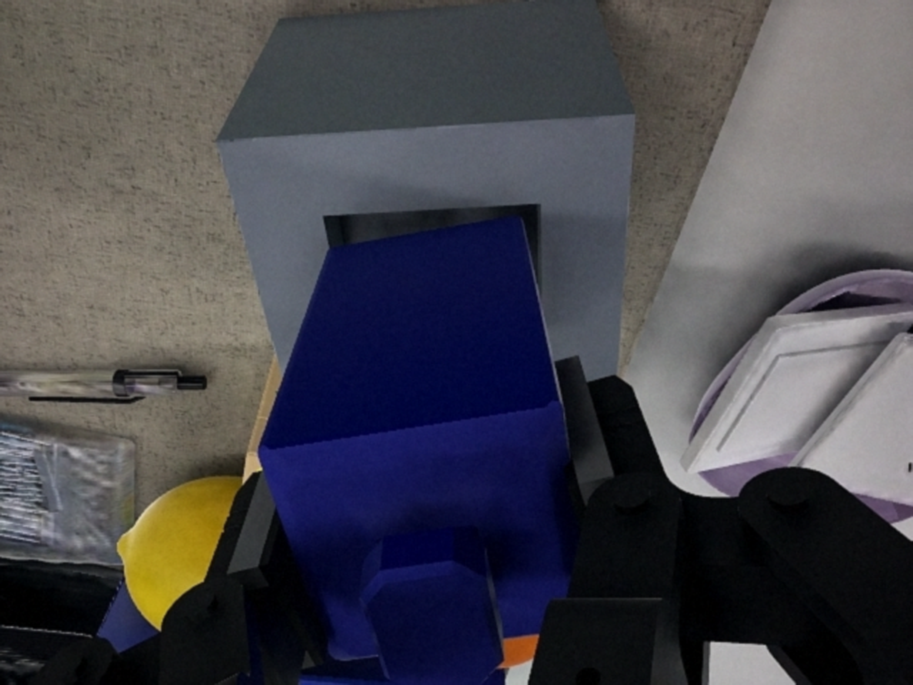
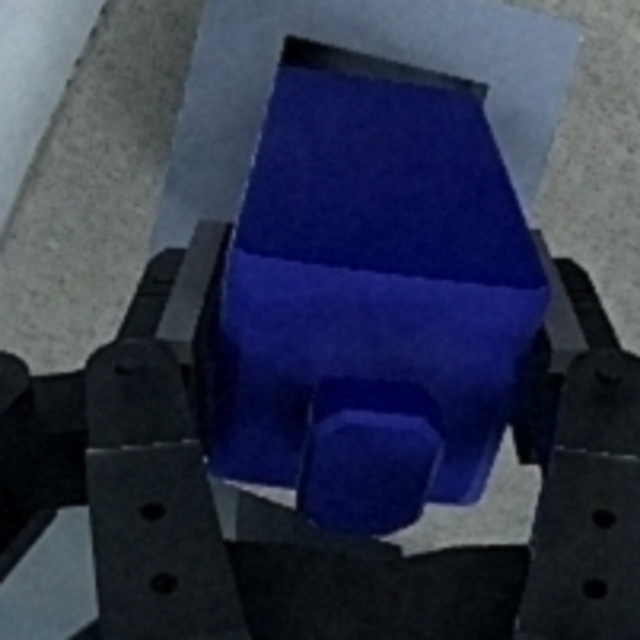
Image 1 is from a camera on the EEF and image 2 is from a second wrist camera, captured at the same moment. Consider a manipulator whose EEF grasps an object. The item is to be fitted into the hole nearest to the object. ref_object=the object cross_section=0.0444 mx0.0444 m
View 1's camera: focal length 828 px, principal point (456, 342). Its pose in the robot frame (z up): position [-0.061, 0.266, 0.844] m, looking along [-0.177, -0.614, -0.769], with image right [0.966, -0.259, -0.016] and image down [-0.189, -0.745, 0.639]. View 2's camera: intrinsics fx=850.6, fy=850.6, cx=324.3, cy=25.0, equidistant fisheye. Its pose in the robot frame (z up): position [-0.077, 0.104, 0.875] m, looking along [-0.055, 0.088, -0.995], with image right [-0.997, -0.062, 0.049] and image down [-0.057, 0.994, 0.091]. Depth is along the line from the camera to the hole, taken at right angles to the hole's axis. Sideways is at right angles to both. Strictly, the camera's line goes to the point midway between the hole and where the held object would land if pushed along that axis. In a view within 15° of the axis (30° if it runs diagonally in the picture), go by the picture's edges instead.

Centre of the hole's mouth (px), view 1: (440, 297)
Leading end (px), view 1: (441, 317)
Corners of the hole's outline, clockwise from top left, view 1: (321, 214), (541, 202), (543, 369), (354, 377)
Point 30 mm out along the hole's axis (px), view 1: (436, 380)
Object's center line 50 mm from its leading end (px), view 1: (438, 440)
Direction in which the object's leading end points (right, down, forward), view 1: [0.00, -0.47, 0.88]
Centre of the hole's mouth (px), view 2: (362, 160)
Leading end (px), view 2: (363, 169)
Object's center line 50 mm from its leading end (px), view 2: (365, 293)
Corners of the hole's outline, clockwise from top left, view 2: (285, 33), (490, 83), (433, 277), (235, 234)
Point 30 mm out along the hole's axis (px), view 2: (376, 197)
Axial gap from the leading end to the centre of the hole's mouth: 8.2 mm
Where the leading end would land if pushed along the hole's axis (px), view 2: (360, 160)
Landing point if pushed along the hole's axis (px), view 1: (442, 296)
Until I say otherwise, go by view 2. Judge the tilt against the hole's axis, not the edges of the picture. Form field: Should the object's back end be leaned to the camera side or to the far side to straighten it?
The back end should be leaned 8° to the camera side.
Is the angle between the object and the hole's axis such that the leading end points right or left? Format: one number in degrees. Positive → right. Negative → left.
+8
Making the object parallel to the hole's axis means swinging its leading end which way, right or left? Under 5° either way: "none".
Left
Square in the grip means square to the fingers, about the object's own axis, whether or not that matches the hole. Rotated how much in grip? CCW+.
-7°
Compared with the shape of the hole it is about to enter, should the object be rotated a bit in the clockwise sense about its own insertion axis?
Yes
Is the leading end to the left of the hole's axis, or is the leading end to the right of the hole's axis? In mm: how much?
Left, 0.6 mm
